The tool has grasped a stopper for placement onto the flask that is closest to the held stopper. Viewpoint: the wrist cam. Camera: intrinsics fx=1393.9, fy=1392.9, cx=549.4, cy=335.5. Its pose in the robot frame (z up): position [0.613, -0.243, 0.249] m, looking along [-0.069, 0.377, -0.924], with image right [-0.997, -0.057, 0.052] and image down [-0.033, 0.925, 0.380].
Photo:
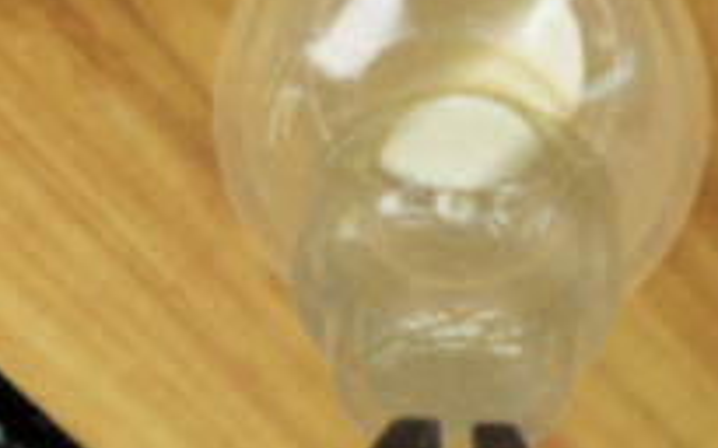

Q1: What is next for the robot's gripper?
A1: Swing the stopper's back end 21.4 deg toward the viewer, pivoting on its leading end. Then push it straight on.

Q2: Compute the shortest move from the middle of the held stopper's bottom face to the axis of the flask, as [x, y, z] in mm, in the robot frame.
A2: [-0.1, -0.8, 0.0]

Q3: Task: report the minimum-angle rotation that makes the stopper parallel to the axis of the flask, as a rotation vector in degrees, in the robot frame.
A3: [21, -1, 0]
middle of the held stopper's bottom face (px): (460, 222)
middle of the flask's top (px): (462, 181)
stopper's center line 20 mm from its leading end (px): (455, 336)
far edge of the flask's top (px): (460, 287)
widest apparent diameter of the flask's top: 225 px
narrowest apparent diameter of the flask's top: 215 px
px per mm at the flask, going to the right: 7.7
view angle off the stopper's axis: 39.0 deg
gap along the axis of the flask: 15.1 mm
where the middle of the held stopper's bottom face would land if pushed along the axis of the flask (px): (461, 187)
